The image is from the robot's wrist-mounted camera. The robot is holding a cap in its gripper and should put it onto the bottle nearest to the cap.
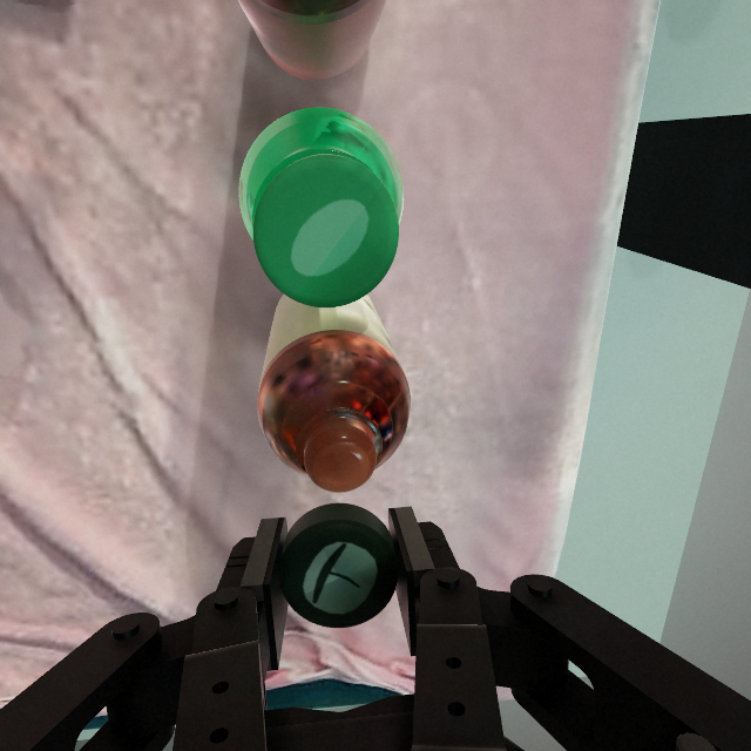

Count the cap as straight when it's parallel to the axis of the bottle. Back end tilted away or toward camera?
toward
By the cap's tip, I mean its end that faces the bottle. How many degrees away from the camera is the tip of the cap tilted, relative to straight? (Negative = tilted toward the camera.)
16°
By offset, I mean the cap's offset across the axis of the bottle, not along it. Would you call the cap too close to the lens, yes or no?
No
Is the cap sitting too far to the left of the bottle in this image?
Yes
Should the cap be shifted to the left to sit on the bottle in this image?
No
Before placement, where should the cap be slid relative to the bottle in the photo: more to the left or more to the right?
It should be slid more to the right.
